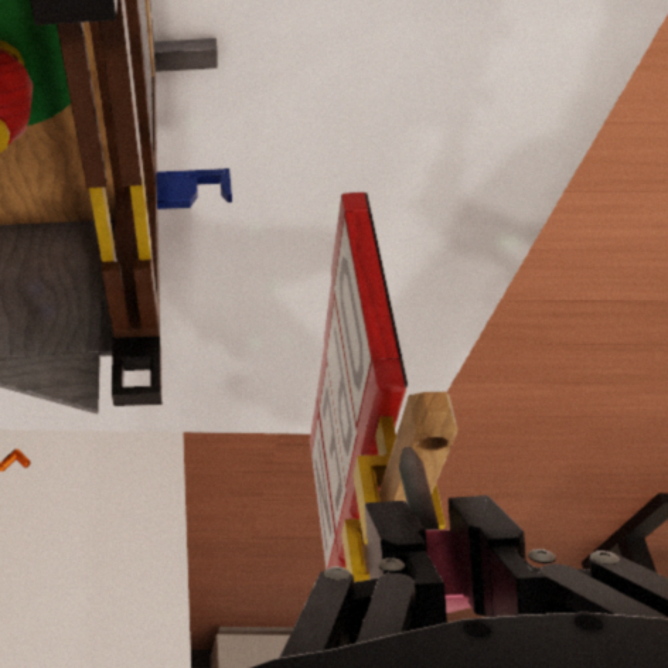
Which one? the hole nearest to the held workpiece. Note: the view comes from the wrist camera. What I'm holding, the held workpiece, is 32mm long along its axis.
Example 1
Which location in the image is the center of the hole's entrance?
x=432, y=443
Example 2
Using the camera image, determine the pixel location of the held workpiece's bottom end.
x=406, y=448
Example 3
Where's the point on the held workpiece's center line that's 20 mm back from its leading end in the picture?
x=429, y=543
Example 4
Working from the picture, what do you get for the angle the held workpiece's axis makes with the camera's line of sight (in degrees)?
70°
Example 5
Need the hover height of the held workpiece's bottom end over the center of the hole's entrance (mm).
2.3 mm
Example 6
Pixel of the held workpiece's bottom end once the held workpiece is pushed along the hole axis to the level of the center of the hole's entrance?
x=404, y=438
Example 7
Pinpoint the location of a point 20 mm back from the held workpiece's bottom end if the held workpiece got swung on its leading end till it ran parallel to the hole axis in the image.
x=425, y=541
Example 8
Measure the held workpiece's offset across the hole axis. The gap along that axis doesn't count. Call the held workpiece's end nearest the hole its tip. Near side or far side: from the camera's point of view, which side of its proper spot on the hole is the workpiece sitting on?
Near side
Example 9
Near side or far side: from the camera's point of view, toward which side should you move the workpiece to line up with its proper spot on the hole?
Far side
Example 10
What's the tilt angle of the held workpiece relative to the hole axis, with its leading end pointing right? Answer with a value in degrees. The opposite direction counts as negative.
-2
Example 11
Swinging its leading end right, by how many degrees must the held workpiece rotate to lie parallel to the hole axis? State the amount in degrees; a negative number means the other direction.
+2
